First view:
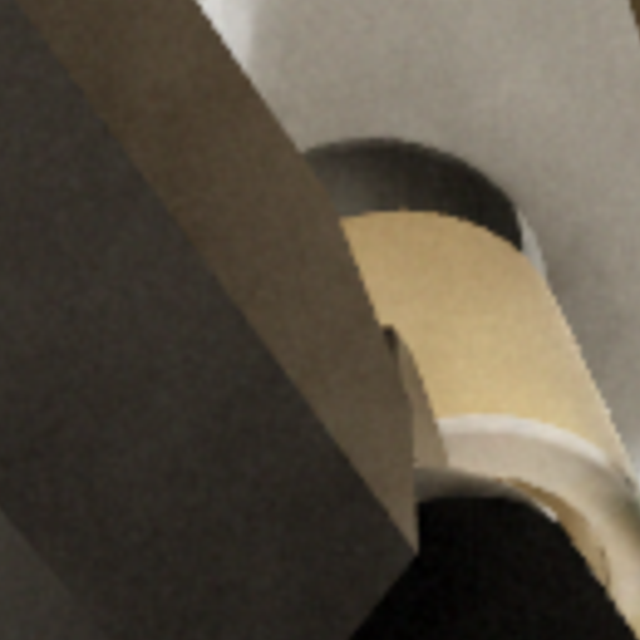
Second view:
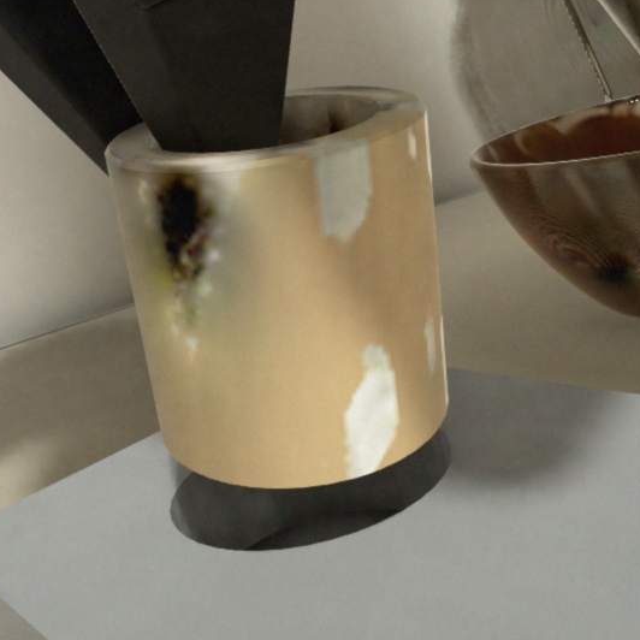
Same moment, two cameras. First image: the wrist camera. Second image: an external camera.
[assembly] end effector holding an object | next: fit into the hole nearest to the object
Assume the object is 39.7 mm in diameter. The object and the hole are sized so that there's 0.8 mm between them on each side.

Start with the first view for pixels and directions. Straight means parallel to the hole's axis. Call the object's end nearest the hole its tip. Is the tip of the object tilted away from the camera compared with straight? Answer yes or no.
no
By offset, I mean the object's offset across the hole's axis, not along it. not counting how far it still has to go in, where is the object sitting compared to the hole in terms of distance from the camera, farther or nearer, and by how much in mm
farther, 2.9 mm
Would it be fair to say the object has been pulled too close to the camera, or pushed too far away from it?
pushed
